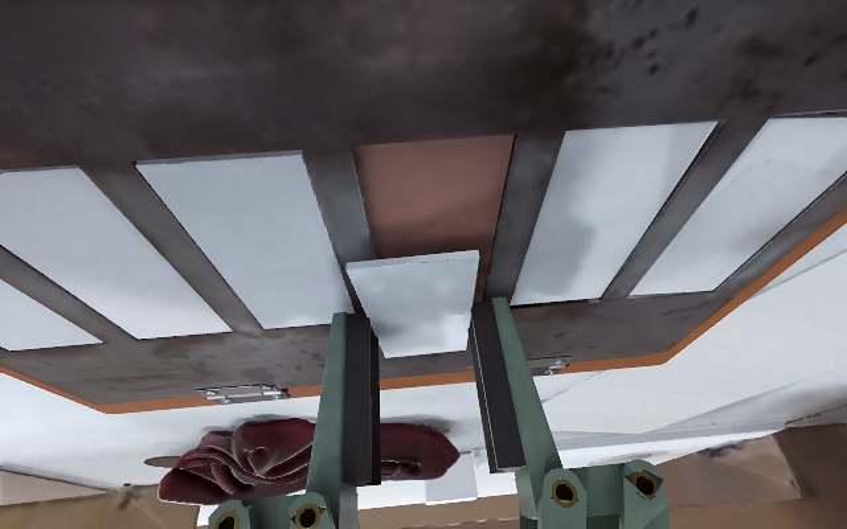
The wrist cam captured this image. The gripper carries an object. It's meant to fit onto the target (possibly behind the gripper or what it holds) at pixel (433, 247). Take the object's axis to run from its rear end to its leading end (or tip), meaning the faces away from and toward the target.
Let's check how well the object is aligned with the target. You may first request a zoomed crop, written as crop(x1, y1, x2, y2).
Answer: crop(200, 60, 610, 470)
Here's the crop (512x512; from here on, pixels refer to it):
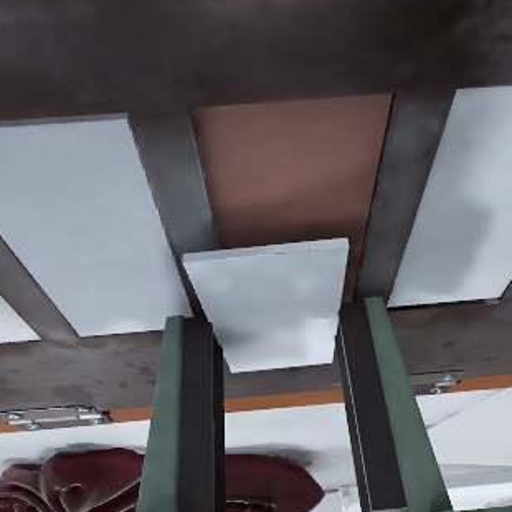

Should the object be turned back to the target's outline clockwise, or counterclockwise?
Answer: clockwise

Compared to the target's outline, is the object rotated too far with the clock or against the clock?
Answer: against

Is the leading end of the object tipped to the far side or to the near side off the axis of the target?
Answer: near side

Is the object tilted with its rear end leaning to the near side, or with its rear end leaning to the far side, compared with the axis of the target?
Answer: far side

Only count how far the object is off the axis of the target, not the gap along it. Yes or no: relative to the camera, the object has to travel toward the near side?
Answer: Yes
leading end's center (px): (275, 317)
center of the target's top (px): (292, 234)
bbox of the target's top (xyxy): [187, 85, 394, 319]
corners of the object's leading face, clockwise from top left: (182, 254), (347, 237), (331, 356), (231, 366)
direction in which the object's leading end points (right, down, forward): [-0.09, -0.85, 0.52]
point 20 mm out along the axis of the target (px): (301, 306)
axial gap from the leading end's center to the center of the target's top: 5.8 mm
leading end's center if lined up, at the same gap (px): (294, 253)
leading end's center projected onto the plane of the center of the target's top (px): (273, 300)
